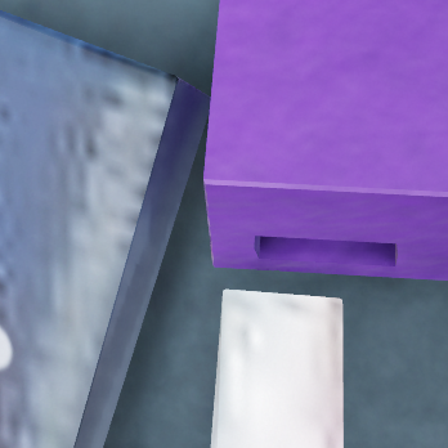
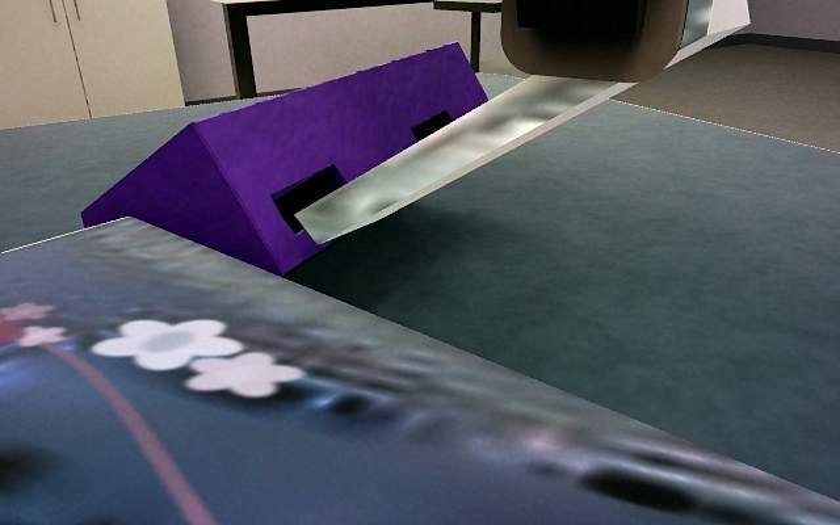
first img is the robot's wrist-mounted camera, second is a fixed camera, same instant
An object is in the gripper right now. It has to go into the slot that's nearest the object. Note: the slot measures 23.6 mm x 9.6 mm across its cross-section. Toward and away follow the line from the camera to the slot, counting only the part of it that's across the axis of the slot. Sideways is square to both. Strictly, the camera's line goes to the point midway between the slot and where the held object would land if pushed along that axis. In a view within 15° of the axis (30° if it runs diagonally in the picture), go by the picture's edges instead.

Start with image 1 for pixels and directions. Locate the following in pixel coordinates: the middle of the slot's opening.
[325, 251]
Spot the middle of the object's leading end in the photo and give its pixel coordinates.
[282, 300]
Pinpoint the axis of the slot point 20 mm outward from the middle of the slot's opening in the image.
[322, 370]
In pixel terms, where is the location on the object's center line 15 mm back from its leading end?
[278, 389]
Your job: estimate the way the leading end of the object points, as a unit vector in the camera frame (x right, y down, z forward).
[0.07, -0.87, 0.48]
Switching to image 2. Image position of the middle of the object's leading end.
[333, 220]
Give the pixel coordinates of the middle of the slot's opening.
[316, 197]
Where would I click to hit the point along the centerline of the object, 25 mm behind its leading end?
[427, 168]
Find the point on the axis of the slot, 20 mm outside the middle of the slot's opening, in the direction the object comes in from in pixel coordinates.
[383, 158]
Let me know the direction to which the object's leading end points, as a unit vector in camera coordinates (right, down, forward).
[-0.74, 0.34, 0.58]
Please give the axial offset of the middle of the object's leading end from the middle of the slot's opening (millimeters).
6.8
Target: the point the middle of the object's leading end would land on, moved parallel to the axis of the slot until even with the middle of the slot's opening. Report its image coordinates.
[311, 232]
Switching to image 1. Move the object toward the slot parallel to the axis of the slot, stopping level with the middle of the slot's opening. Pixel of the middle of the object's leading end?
[283, 262]
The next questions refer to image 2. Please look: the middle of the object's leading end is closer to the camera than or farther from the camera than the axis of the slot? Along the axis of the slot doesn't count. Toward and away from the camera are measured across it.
Closer
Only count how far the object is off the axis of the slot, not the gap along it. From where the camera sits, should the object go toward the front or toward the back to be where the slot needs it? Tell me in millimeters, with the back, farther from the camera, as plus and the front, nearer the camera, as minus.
+6.7 mm
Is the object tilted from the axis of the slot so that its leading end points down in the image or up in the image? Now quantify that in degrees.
1 degree down
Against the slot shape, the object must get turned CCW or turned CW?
CCW
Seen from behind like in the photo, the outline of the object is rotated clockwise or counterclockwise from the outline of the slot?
clockwise
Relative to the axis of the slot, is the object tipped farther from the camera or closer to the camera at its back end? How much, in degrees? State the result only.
1 degree farther
